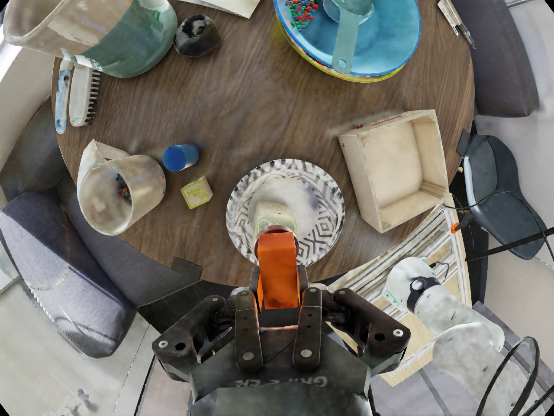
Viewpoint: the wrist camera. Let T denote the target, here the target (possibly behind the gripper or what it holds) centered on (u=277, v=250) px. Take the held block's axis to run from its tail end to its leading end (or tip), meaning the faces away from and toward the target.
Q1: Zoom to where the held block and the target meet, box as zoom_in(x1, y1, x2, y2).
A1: zoom_in(220, 210, 330, 320)
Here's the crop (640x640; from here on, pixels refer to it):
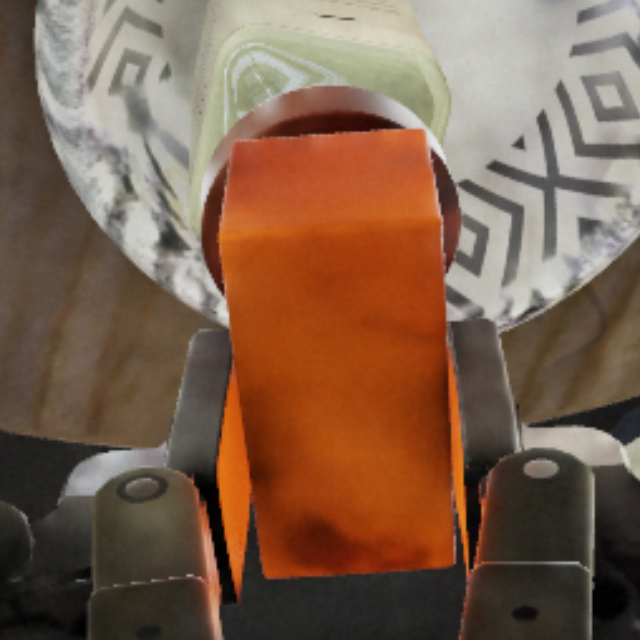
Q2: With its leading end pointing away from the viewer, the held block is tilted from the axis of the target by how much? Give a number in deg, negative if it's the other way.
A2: 0
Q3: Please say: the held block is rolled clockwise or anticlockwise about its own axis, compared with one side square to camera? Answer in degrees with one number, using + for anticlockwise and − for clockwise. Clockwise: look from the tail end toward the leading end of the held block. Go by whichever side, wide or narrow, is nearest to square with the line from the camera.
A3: +3
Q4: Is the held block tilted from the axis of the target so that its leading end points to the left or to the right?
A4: right
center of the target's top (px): (333, 233)
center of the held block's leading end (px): (342, 306)
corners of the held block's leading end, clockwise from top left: (230, 138), (426, 124), (441, 451), (269, 462)
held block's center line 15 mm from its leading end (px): (344, 360)
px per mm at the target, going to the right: 6.1
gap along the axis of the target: 18 mm
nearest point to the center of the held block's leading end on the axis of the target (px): (344, 288)
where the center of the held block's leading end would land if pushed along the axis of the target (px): (331, 250)
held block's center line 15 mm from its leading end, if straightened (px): (353, 358)
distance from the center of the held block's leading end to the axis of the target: 3 mm
